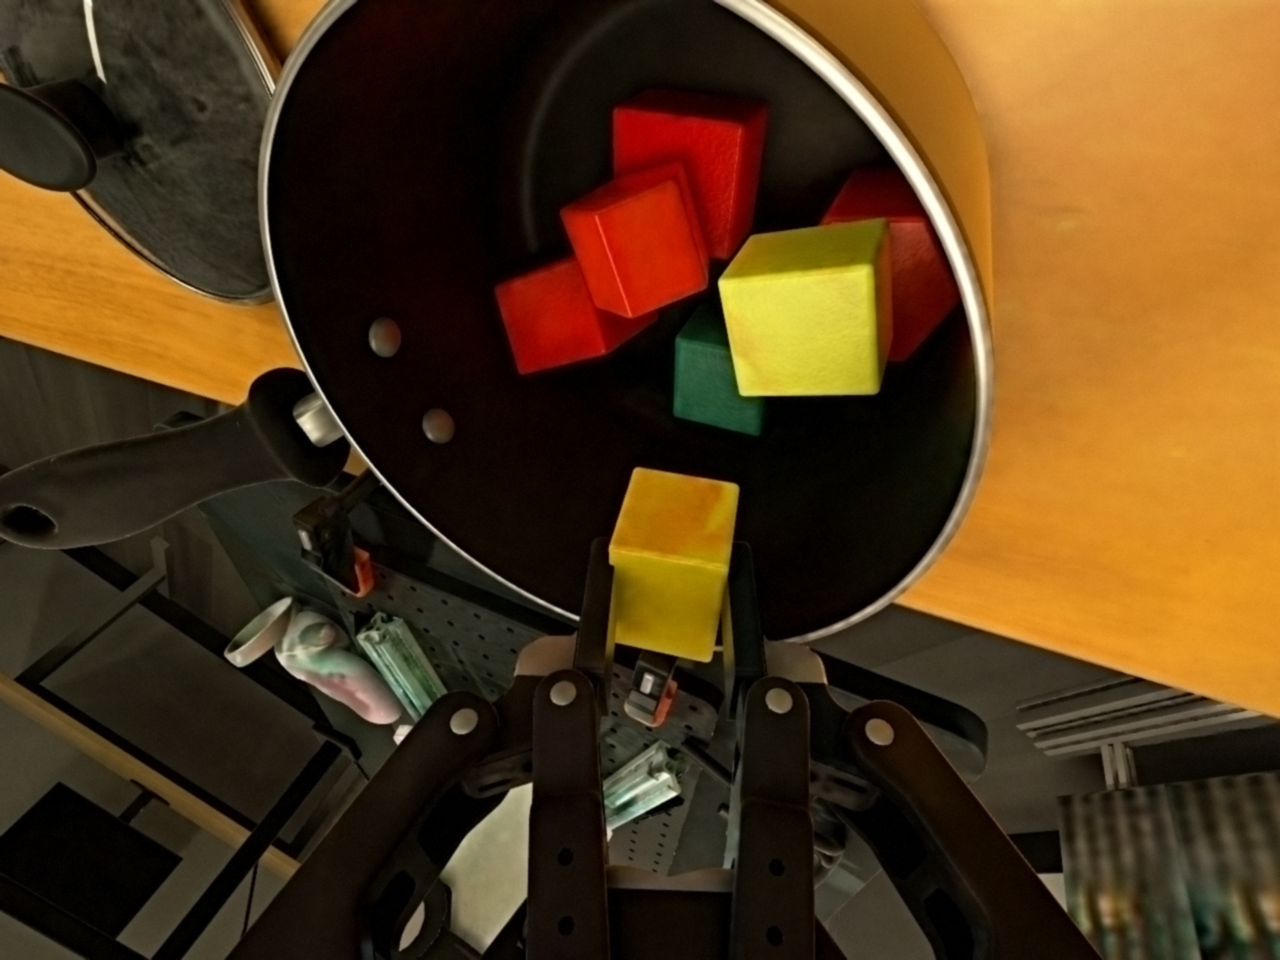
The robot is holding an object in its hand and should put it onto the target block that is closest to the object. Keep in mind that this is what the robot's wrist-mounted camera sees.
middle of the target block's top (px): (717, 389)
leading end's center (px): (681, 526)
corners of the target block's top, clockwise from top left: (674, 336), (771, 356), (759, 438), (671, 417)
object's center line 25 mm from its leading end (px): (666, 597)
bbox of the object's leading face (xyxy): [631, 464, 740, 580]
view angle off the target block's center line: 37 degrees
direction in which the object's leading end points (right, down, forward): [0.20, -0.66, 0.72]
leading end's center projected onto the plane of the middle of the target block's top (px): (734, 421)
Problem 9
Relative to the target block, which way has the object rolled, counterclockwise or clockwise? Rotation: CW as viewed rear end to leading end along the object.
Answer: clockwise
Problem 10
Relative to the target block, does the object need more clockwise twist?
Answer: No.
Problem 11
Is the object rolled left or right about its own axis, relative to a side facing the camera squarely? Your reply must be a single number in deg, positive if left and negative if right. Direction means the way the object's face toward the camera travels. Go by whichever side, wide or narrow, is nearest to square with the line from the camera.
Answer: 4
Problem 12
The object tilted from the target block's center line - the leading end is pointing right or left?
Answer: left
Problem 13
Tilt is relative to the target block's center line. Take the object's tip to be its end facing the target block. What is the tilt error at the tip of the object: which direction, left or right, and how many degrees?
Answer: Left, 11°
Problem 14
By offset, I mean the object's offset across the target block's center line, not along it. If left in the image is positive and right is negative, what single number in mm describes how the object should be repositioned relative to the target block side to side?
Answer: +9.9 mm
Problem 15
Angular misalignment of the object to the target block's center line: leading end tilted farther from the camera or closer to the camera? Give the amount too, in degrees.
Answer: farther, 4 degrees
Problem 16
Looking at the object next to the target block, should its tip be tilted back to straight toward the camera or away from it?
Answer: Its tip should be tilted back toward the camera.
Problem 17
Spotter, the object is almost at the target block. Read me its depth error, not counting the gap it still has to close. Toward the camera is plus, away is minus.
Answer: -8.7 mm
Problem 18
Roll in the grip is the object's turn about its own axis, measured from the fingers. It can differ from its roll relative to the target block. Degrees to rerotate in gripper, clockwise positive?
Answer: -2°
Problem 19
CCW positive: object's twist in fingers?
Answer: -2°
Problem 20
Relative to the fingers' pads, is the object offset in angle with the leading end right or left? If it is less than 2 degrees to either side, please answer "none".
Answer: right
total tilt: 11 degrees
